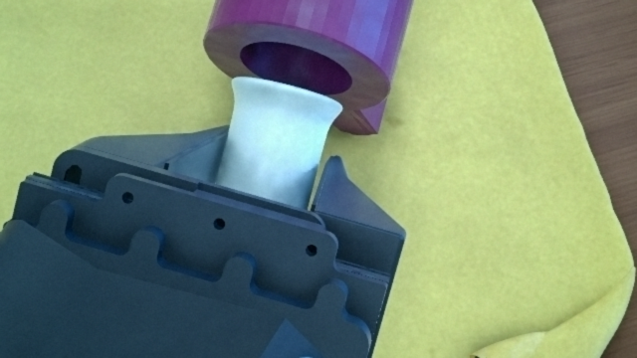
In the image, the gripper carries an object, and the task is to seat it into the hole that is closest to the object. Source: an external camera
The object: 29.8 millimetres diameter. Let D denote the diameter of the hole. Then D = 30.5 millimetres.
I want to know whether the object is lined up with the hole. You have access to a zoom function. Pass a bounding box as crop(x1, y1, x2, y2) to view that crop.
crop(190, 0, 440, 250)
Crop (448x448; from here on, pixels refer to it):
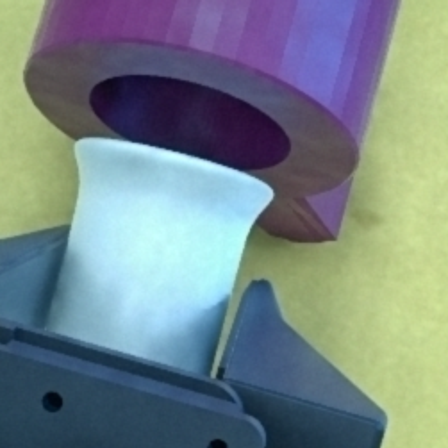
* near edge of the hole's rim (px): (201, 84)
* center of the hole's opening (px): (189, 124)
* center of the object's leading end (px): (175, 163)
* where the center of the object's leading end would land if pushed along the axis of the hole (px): (187, 124)
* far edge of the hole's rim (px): (179, 161)
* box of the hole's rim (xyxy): [89, 74, 290, 170]
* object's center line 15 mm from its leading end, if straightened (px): (149, 256)
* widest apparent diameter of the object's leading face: 205 px
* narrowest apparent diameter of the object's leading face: 24 px
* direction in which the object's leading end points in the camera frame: [0.24, -0.97, 0.07]
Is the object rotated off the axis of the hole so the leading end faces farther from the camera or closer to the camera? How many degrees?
15° closer
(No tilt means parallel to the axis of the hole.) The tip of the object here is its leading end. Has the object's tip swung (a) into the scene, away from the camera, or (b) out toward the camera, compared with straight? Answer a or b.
b
